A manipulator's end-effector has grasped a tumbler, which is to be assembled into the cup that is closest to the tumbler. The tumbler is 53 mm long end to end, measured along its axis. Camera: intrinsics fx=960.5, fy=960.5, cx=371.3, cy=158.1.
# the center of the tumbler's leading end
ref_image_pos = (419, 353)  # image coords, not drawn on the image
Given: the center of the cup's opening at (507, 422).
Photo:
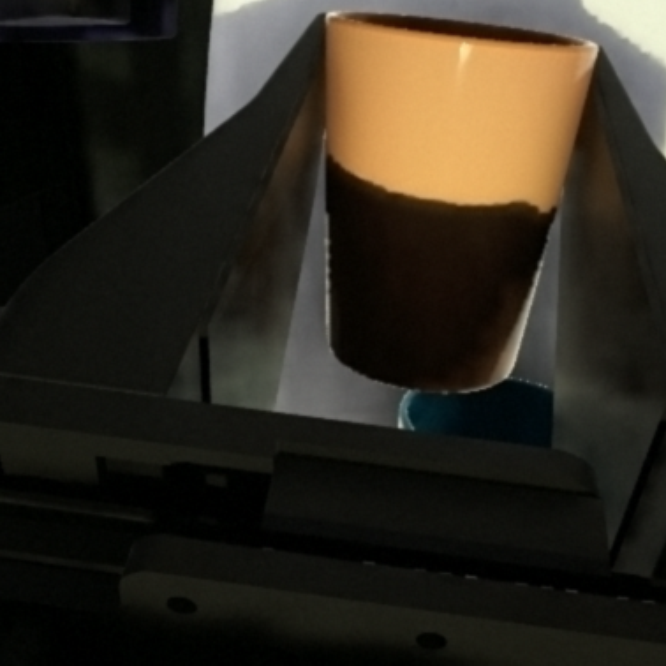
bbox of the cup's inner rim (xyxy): [407, 376, 609, 477]
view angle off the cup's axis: 63.7 deg

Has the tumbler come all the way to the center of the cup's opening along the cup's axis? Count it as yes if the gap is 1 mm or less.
no
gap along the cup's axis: 21.0 mm
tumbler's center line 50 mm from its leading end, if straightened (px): (463, 46)
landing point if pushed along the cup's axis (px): (403, 470)

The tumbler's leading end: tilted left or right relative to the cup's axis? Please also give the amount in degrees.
right, 0.8 deg

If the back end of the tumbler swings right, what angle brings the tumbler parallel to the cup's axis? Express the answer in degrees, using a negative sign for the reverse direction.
0.8

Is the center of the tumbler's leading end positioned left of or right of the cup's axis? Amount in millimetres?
left, 16.8 mm

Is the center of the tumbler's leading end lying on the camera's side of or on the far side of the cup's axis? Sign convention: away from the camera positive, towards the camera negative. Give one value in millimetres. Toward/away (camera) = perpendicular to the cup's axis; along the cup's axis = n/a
-24.3

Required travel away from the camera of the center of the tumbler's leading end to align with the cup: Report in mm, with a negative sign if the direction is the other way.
24.3
